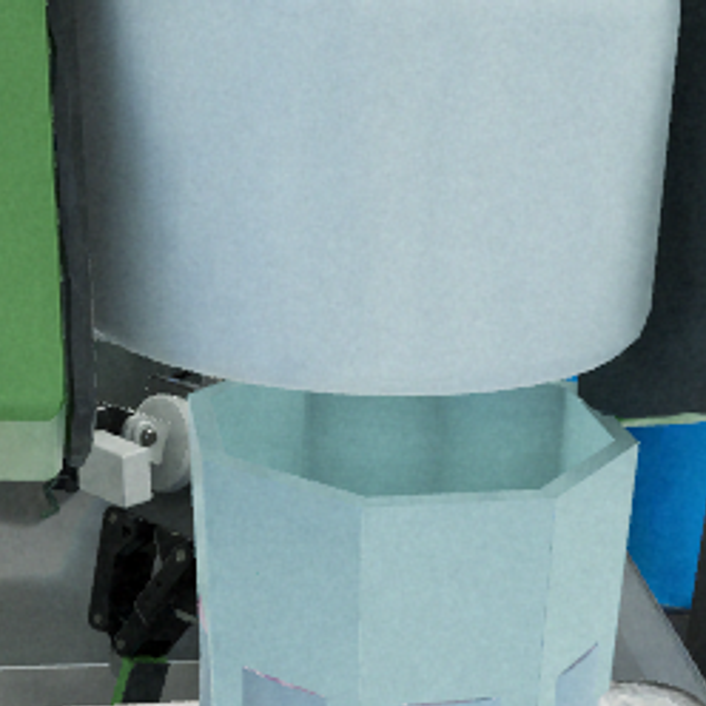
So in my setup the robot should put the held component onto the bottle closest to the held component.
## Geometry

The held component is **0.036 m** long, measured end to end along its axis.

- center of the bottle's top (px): (410, 416)
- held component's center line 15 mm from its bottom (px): (368, 45)
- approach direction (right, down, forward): [-0.07, 0.86, 0.50]
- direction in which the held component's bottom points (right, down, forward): [-0.07, 0.86, 0.51]
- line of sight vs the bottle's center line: 70 deg
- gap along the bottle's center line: 6.8 mm
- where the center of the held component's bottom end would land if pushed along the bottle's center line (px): (361, 418)
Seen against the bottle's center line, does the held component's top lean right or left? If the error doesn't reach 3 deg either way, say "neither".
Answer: neither
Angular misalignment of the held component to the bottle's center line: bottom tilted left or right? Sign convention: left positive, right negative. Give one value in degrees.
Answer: 1
